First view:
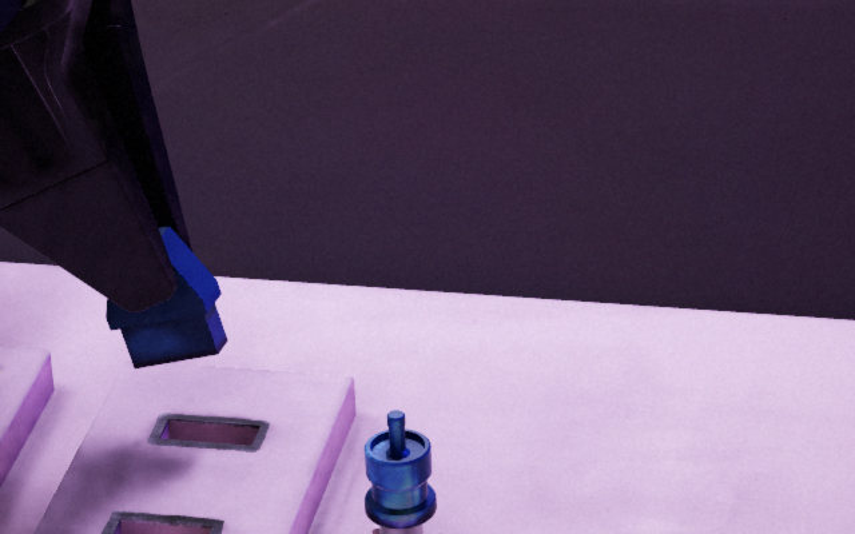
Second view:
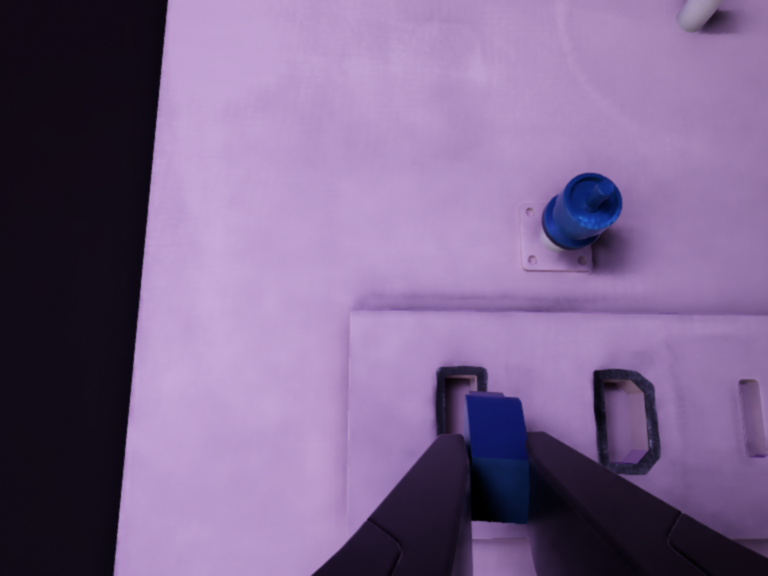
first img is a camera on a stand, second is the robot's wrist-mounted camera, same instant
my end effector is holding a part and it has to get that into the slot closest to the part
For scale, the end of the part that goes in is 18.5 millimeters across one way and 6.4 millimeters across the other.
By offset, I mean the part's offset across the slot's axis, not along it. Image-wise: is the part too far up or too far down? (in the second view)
Too far down
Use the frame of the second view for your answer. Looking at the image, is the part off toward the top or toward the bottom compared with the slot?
It's off toward the bottom of the image.
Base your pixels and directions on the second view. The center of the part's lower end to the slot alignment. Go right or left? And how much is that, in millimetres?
left, 1 mm
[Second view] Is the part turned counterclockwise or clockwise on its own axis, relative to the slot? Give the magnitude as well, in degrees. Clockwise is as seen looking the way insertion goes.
clockwise, 3°
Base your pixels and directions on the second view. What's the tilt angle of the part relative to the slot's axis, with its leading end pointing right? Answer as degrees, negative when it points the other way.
6
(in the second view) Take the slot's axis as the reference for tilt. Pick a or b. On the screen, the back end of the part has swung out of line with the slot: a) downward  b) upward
a
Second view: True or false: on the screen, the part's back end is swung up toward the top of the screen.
False
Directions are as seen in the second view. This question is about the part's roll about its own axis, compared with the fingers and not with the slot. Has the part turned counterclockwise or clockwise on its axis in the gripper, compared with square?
clockwise
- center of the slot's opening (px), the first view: (209,432)
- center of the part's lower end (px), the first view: (181,354)
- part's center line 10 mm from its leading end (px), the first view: (165,309)
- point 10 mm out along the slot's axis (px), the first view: (206,390)
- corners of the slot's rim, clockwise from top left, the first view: (168,418), (261,425), (252,445), (158,438)
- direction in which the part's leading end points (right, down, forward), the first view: [0.29, 0.89, 0.34]
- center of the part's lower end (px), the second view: (483,439)
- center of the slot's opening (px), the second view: (461,418)
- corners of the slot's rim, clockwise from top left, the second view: (444,374), (477,374), (480,464), (445,464)
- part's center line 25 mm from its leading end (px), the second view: (499,489)
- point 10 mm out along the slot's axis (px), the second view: (470,417)
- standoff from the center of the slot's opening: 19 mm
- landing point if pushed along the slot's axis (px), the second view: (466,438)
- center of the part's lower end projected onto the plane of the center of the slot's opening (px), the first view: (188,432)
